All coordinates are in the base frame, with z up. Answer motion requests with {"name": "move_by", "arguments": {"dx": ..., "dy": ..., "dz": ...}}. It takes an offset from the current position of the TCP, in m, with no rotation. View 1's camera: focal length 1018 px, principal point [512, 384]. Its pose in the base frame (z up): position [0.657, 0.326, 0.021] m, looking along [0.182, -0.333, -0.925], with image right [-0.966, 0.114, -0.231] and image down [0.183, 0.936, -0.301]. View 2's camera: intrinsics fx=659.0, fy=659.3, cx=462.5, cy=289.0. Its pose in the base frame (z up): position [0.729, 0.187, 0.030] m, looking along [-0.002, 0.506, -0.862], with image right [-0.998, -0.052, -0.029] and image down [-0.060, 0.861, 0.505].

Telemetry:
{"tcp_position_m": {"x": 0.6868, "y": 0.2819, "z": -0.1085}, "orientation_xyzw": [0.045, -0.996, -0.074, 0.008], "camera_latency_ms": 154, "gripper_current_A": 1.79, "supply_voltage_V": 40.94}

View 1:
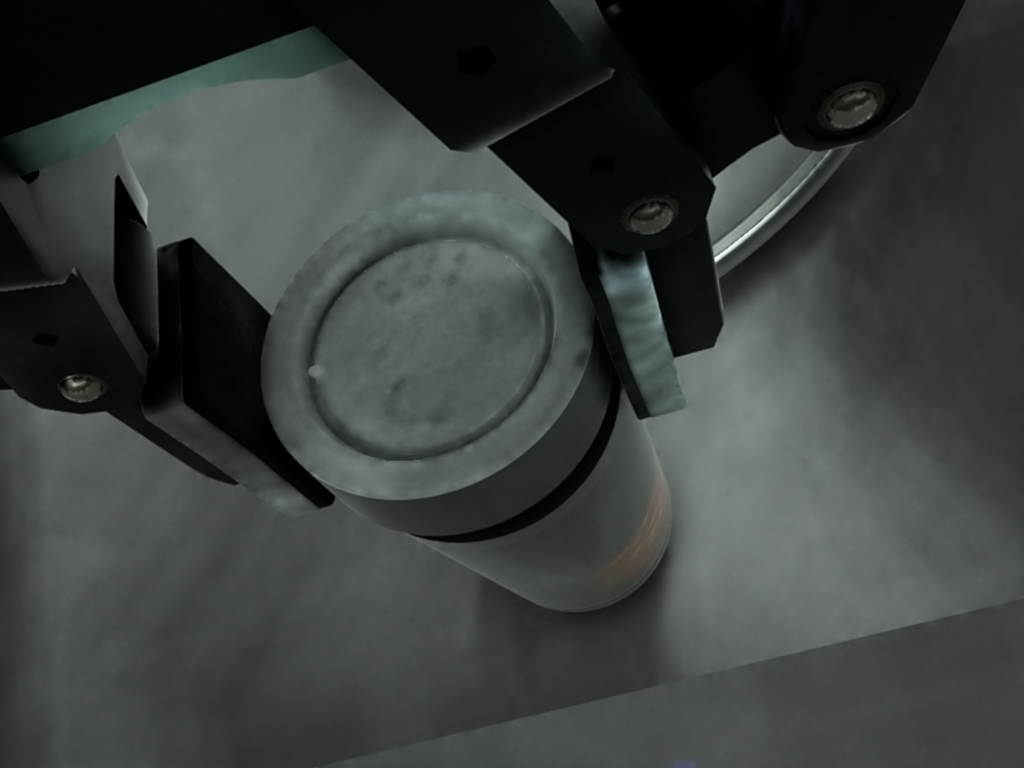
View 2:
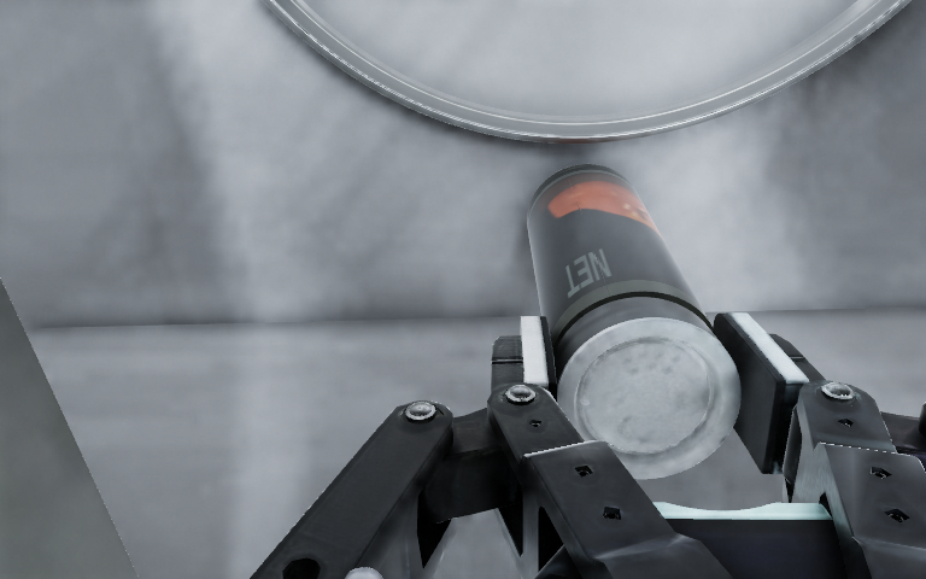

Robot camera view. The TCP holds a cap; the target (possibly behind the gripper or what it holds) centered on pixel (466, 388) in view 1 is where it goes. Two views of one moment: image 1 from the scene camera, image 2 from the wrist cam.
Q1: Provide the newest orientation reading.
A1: [0.045, -0.996, -0.074, 0.008]

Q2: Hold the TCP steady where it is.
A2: {"name": "move_by", "arguments": {"dx": 0.0000, "dy": 0.0000, "dz": 0.0000}}
